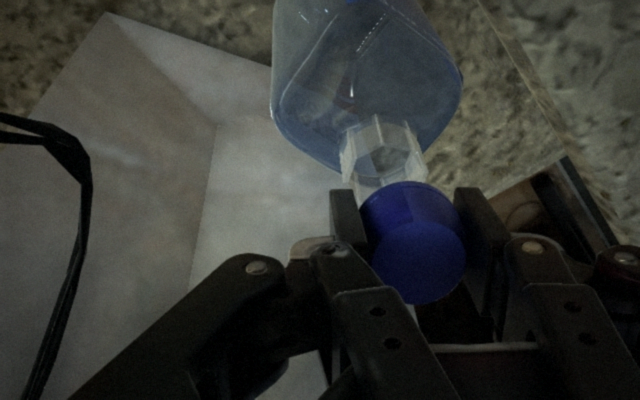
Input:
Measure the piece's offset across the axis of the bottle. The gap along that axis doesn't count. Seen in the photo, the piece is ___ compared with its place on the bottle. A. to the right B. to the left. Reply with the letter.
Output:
A
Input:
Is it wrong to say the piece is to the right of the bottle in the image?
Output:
No
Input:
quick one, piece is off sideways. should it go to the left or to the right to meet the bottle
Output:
to the left
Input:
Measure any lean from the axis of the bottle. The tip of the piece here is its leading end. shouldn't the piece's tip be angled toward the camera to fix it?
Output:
yes
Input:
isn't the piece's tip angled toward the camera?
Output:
no
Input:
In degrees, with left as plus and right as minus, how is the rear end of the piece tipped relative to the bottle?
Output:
-3.3°
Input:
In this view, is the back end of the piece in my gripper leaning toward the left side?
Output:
No
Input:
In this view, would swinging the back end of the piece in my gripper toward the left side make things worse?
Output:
No
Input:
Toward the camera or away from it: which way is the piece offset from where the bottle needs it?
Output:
Away
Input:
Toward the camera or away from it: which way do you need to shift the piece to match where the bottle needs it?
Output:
Toward
